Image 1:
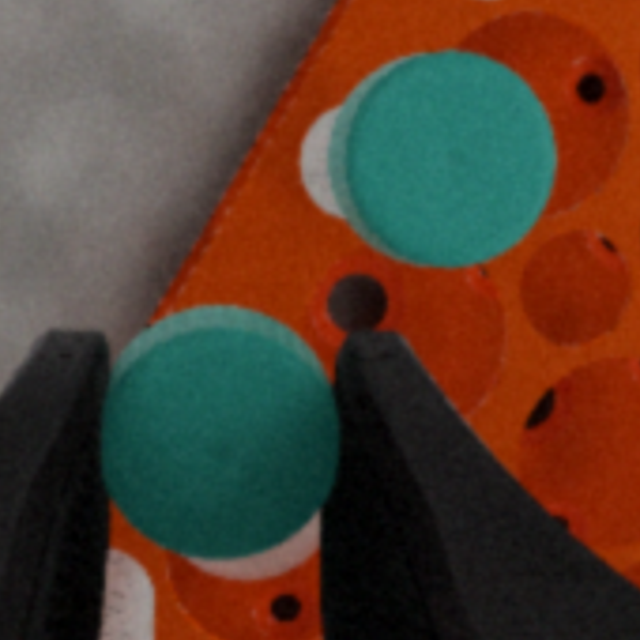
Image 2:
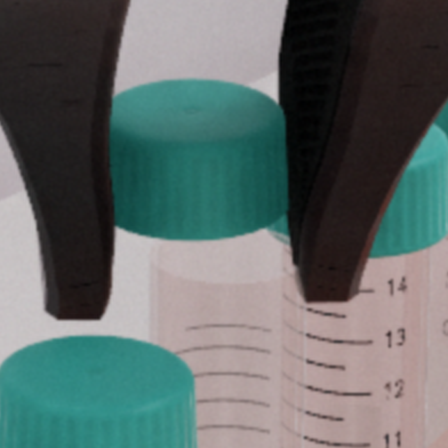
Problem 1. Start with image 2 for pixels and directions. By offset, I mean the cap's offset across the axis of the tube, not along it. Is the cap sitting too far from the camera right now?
Yes
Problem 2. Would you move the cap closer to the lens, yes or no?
Yes
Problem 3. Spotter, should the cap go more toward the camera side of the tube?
Yes
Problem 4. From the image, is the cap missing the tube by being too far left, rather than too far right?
Yes
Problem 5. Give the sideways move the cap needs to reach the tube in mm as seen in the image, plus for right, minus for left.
+4 mm
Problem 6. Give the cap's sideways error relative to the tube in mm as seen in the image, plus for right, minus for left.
-4 mm
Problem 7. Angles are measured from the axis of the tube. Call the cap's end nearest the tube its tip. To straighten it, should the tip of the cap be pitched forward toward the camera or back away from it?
The tip should be pitched forward toward the camera.
